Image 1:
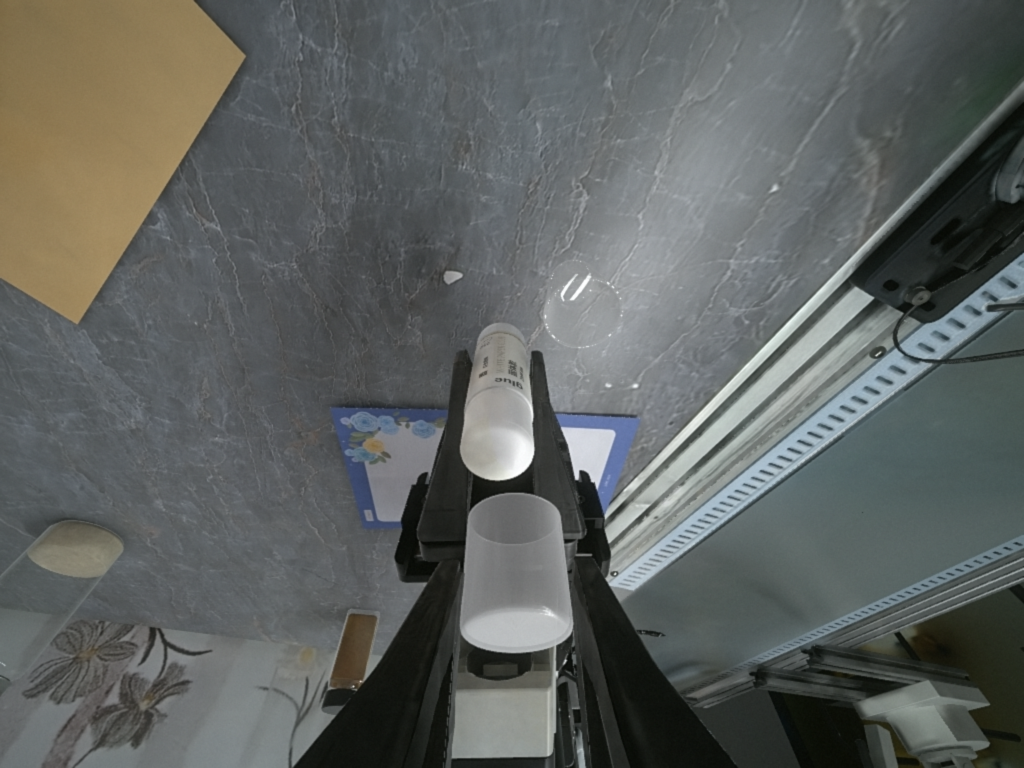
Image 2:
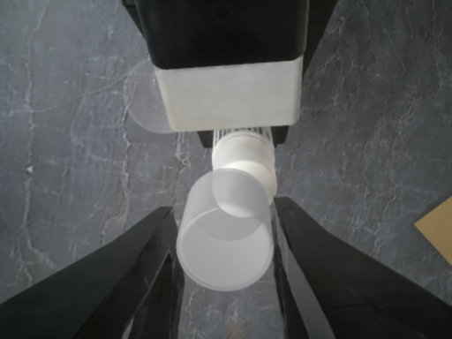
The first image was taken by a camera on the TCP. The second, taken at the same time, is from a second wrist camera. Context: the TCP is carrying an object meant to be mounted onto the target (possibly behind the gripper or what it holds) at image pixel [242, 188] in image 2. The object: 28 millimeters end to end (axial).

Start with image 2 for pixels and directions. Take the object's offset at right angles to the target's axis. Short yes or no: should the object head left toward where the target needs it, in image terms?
No
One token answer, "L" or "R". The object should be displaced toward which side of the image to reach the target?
R
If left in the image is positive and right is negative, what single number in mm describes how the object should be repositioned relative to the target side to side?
-4.5 mm
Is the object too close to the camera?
Yes.
